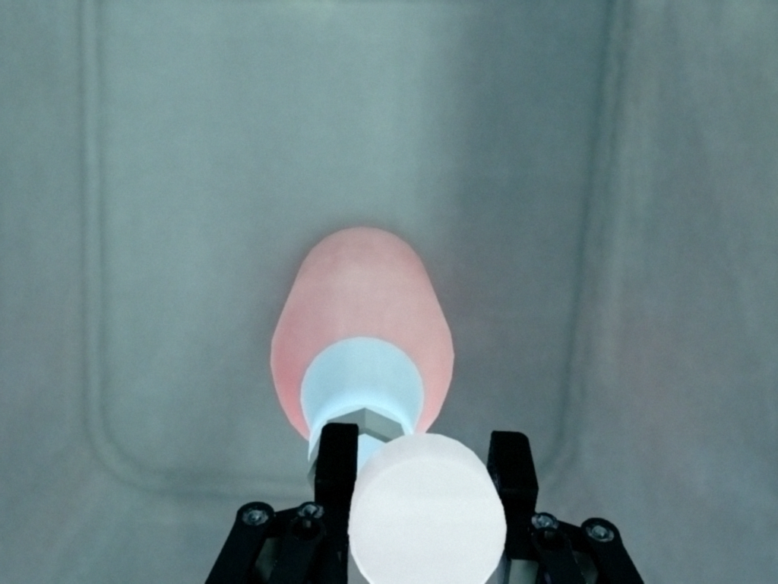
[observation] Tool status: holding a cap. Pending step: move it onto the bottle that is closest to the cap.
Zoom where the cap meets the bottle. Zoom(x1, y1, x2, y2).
zoom(260, 184, 660, 584)
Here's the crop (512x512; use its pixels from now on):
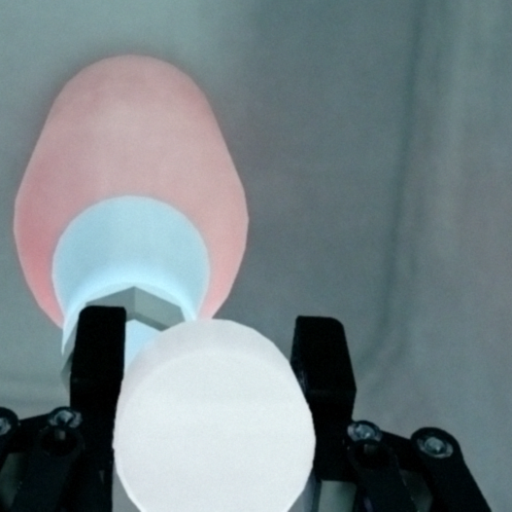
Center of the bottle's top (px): (130, 378)
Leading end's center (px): (209, 409)
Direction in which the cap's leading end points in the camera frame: [-0.01, -0.07, 1.00]
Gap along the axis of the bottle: 15.0 mm
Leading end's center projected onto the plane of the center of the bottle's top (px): (203, 370)
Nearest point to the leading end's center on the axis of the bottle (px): (130, 418)
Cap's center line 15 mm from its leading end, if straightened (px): (216, 456)
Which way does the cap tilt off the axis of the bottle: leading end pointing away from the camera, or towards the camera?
Away
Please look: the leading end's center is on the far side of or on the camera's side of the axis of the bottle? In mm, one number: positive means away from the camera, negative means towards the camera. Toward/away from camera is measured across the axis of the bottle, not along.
-0.4
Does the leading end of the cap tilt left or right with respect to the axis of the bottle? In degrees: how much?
Right, 1°
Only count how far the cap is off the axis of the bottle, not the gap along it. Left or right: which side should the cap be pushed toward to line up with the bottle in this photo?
left
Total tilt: 8°
